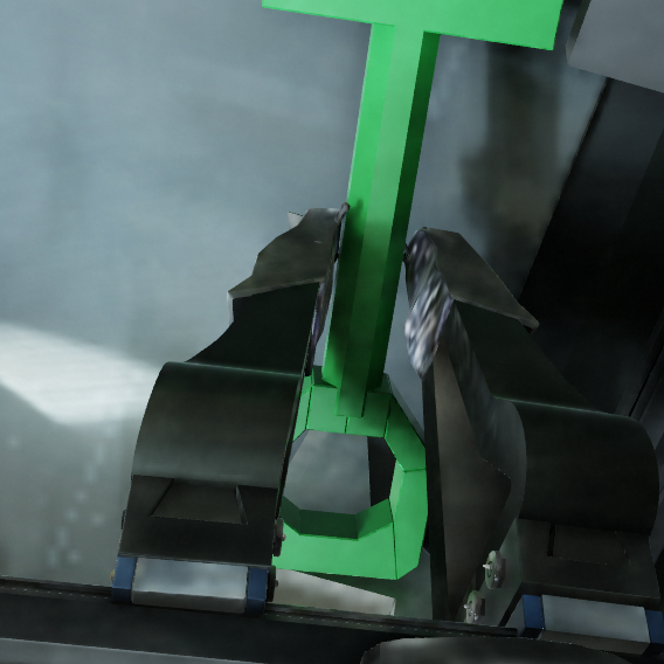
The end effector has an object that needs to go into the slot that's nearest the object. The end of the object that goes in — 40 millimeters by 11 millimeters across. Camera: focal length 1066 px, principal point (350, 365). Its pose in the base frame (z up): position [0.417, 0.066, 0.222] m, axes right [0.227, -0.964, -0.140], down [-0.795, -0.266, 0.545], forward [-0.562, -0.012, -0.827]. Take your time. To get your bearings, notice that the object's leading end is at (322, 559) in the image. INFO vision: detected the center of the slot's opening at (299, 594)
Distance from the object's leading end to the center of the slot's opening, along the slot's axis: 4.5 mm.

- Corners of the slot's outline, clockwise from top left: (213, 548), (396, 598), (389, 642), (198, 589)
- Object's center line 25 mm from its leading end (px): (338, 457)
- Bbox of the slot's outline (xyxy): [198, 548, 396, 642]
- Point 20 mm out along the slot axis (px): (319, 528)
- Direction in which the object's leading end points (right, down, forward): [-0.14, 0.92, 0.36]
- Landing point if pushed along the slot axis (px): (318, 573)
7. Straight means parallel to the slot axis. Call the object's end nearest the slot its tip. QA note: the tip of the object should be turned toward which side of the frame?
Left
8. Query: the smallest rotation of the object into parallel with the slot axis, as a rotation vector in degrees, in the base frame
[0, -13, -6]
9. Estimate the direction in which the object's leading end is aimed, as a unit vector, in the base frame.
[-0.97, -0.11, 0.23]
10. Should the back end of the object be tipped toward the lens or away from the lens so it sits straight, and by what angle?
Toward the lens, 13°
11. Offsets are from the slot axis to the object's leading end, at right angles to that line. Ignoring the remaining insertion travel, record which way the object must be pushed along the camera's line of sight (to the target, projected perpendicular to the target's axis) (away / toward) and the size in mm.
Toward, 7.4 mm
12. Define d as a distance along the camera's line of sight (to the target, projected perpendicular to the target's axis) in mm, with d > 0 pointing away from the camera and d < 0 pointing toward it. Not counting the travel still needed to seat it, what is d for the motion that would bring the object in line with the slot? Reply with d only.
-7.4
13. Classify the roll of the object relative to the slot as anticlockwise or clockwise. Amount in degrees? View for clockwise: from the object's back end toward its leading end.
Anticlockwise, 9°
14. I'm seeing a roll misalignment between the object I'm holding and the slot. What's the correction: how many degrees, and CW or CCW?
9° CW
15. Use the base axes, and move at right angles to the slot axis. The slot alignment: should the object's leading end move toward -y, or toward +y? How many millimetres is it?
+y, 2.9 mm
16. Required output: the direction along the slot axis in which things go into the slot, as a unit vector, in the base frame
[-1.00, 0.00, 0.00]
